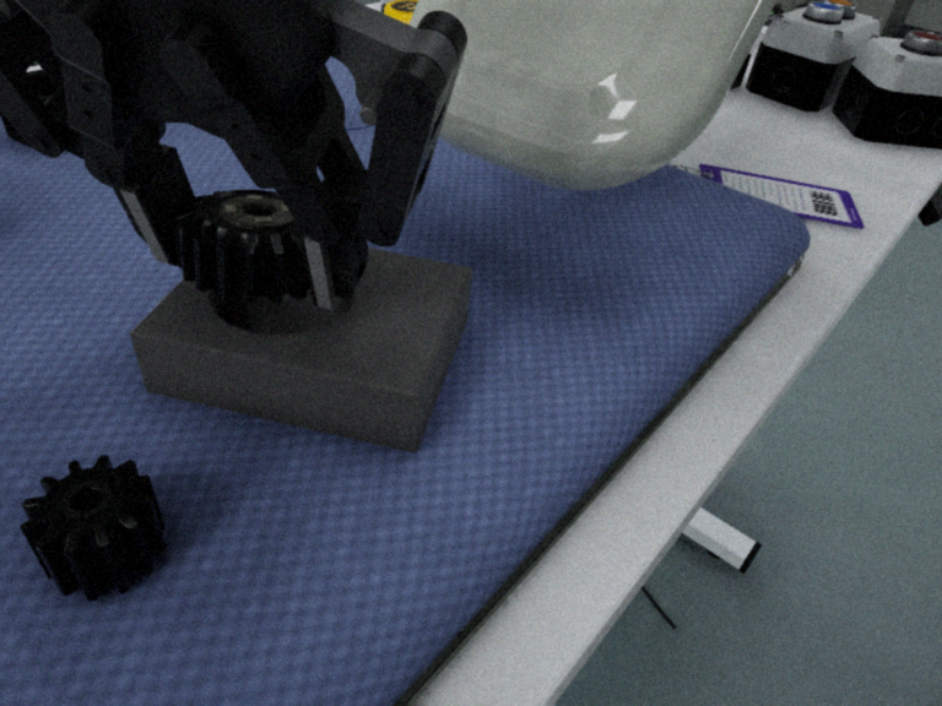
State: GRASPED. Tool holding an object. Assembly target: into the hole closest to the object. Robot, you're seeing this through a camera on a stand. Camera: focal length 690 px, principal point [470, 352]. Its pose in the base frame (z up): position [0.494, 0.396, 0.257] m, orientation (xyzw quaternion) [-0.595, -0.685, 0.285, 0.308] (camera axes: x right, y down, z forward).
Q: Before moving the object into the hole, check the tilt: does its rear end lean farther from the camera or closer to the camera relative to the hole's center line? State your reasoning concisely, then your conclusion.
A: If it were straight, the object would be seen about 57° from end-on
It's seen about 62° from end-on
Its rear end leans 62 - 57 = 5° farther from the camera, so its lower end points closer to the camera
So: farther
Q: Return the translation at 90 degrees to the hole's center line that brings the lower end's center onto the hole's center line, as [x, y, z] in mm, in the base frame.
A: [-3.8, 7.4, 0.0]
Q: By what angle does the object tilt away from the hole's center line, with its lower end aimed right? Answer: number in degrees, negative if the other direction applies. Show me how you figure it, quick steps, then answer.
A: Lower end at [258, 268]
20 mm back along its center line: [259, 215]
If it were straight, that would be at [251, 218]
The difference has a component of 7.8 px right
At about 3.1 px/mm, that's 7.8 / 3.1 = 2.5 mm
Its rear end leans asin(2.5 / 20) = 7° that way, so its lower end points left
So: -7
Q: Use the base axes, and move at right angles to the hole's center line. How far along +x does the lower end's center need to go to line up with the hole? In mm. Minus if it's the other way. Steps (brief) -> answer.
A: Move right ≈ 8.3 mm, along [-0.37, 0.93, 0.00]
Move farther from the camera ≈ 0.8 mm, along [-0.93, -0.37, 0.00]
x: 8.3 × -0.37 + 0.8 × -0.93 = -3.8 mm
So: -3.8
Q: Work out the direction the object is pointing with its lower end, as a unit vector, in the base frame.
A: [0.14, -0.08, -0.99]
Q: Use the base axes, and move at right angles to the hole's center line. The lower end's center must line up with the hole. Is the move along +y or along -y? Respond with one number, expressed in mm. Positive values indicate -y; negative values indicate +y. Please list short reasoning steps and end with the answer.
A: Move right ≈ 8.3 mm, along [-0.37, 0.93, 0.00]
Move farther from the camera ≈ 0.8 mm, along [-0.93, -0.37, 0.00]
y: 8.3 × 0.93 + 0.8 × -0.37 = 7.4 mm
So: -7.4
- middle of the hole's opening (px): [284, 289]
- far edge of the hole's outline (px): [279, 250]
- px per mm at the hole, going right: 2.8
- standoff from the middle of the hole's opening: 10.4 mm
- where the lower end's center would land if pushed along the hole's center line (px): [261, 292]
